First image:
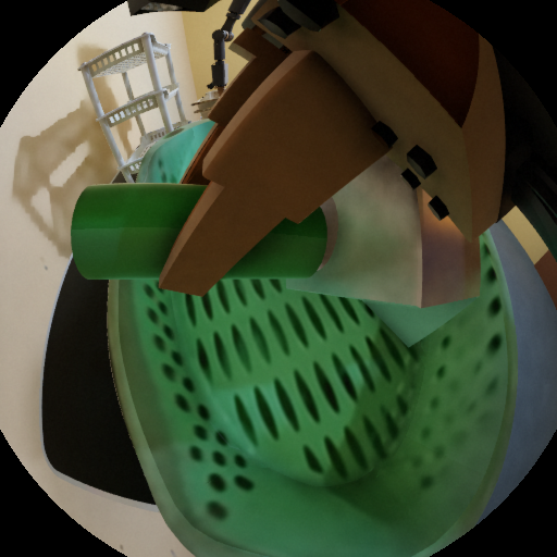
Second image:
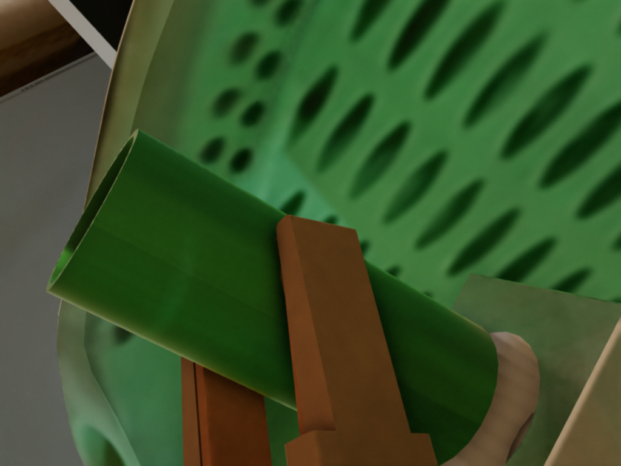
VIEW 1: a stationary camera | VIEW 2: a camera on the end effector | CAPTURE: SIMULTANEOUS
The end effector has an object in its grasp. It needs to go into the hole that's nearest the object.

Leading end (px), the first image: [303, 239]
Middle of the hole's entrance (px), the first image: [313, 229]
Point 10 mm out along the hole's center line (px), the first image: [290, 227]
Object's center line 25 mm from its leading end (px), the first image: [238, 234]
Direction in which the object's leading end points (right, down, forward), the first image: [0.91, 0.00, 0.41]
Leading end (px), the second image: [442, 393]
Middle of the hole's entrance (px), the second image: [472, 407]
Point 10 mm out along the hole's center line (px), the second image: [435, 384]
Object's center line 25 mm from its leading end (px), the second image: [341, 339]
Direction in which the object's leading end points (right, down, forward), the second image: [0.82, 0.47, 0.33]
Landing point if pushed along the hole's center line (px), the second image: [459, 403]
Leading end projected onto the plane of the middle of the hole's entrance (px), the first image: [314, 240]
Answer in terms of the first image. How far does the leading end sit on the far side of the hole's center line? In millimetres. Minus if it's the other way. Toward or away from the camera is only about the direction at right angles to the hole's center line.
-1.4
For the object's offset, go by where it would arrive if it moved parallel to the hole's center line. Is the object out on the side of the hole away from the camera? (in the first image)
No
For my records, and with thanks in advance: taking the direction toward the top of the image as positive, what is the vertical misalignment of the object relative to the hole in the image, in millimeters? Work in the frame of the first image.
-4.1 mm
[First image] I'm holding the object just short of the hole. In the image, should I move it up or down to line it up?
up
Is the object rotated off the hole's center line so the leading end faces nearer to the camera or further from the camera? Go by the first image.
Further
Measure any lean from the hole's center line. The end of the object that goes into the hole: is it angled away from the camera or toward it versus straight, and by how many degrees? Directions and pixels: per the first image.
Away from the camera, 3°
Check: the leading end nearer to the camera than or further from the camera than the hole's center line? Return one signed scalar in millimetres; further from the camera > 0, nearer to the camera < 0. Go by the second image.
+4.2
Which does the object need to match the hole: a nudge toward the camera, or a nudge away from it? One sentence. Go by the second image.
It needs a nudge toward the camera.
